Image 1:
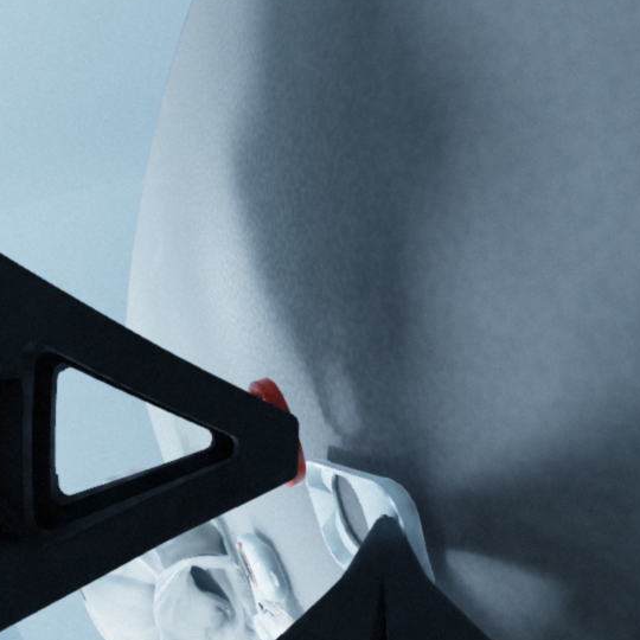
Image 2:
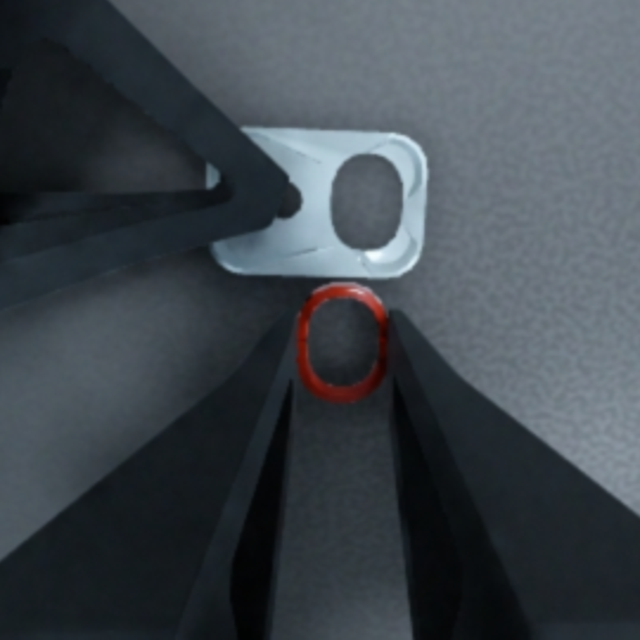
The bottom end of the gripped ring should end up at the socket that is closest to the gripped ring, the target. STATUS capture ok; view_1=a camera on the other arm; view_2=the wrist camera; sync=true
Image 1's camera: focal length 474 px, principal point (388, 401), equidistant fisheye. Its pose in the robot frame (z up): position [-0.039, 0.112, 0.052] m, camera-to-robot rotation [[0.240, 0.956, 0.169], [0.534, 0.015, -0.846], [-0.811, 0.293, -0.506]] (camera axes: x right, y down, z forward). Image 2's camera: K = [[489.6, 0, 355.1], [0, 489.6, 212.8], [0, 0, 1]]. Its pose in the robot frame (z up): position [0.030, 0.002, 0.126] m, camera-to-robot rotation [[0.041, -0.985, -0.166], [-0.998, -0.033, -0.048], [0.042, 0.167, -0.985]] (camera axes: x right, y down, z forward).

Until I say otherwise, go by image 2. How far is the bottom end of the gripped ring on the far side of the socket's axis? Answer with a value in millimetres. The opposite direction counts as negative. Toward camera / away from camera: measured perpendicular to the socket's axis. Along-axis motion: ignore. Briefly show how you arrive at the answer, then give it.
Image 2: leading end at (342, 339), socket at (317, 204)
Image 1: leading end at (282, 430), socket at (356, 531)
Let g be the gap along the axis, d the offset away from image 2's camera, and s the offset to the right in image 2
s ≈ 7.3 mm
In image 2 it looks 29.8 mm out along the axis: 0.15 g + 0.97 d - 0.19 s = 29.8
In image 1 it looks 5.9 mm out along the axis: 0.94 g - 0.15 d + 0.32 s = 5.9
Solving: g = 8.7 mm, d = 30.8 mm
Answer: 30.8

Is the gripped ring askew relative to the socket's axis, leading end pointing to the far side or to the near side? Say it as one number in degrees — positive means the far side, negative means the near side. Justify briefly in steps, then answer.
If it were straight, the gripped ring would be seen about 24° from end-on
It's seen about 23° from end-on
Its back end leans 24 - 23 = 1° to the near side, so its leading end points to the far side
Answer: 1

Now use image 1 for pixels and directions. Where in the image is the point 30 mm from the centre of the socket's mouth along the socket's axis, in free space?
(253, 578)

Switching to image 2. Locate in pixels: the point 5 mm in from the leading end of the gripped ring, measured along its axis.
(342, 348)

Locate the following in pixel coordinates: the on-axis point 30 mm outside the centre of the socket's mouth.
(311, 229)

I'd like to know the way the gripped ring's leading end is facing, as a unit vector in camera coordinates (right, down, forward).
[-0.04, -0.15, 0.99]

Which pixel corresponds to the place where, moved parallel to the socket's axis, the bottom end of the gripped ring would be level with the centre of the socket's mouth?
(341, 324)

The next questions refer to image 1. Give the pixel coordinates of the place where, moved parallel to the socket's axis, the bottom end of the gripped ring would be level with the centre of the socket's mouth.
(313, 419)
